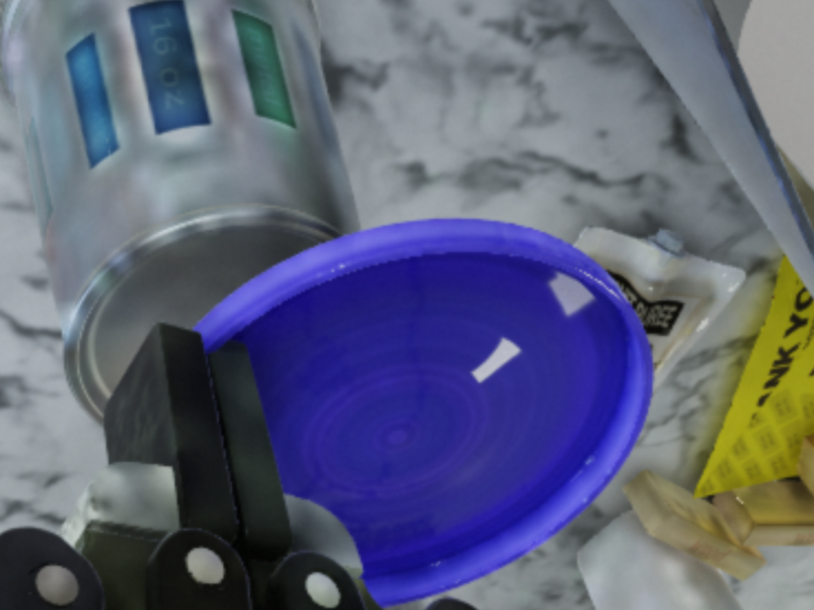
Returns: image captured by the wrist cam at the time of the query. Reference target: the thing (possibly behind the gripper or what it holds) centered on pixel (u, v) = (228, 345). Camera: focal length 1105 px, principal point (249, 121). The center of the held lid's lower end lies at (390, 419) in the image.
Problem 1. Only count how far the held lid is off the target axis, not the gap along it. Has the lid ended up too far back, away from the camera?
No
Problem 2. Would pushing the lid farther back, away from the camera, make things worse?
No
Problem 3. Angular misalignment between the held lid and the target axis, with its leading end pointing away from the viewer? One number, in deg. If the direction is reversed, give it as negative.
0
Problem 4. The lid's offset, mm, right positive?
24.2 mm
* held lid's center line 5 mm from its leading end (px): (399, 442)
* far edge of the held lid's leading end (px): (429, 564)
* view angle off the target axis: 45 degrees
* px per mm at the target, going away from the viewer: 3.5
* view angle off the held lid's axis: 51 degrees
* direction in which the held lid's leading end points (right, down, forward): [-0.18, -0.54, 0.82]
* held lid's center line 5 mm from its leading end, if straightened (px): (400, 442)
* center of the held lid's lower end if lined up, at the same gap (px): (267, 495)
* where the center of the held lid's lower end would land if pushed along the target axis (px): (333, 277)
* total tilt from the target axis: 1 degree
